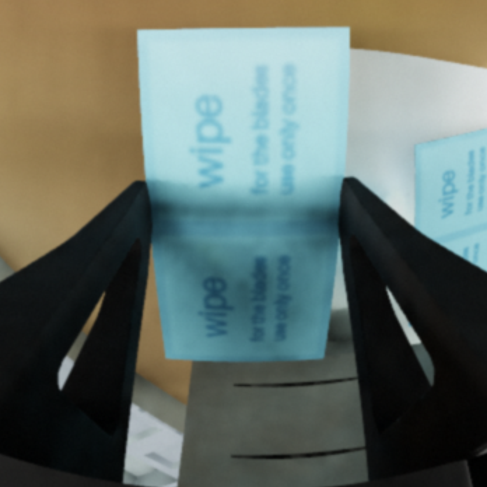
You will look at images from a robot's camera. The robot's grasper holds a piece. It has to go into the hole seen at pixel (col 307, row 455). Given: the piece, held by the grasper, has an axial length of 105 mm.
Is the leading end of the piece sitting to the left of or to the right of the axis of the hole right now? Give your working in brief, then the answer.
Leading end at (244, 361), hole at (307, 455)
Gap along the axis ≈ 31.0 mm
Pushed straight in, it lands at (244, 401)
Its miss has a component of 69.6 px to the left
Scale that way ≈ 2.82 px/mm
Offset = 69.6 / 2.82 = 24.7 mm
Final answer: Left

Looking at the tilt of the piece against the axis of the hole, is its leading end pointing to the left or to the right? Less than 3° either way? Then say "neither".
neither

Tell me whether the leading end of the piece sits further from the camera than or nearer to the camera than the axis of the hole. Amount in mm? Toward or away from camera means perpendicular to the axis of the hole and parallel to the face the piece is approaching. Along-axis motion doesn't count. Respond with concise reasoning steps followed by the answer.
Leading end at (244, 361), hole at (307, 455)
Gap along the axis ≈ 31.0 mm
Pushed straight in, it lands at (244, 401)
Its miss has a component of 49.1 px further from the camera
Scale that way ≈ 2.3 px/mm
Offset = 49.1 / 2.3 = 21.3 mm
Final answer: Further, 21.3 mm

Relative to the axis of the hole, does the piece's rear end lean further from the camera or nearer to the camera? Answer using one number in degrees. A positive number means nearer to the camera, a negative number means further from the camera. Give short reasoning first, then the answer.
Leading end at (244, 361)
50 mm back along its center line: (245, 237)
If it were straight, that would be at (243, 256)
The difference has a component of 22.1 px further from the camera
At about 2.56 px/mm, that's 22.1 / 2.56 = 8.6 mm
Its rear end leans asin(8.6 / 50) = 10° that way, so its leading end points nearer to the camera
Final answer: -10
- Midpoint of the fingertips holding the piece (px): (244, 198)
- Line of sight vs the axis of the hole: 21°
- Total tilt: 10°
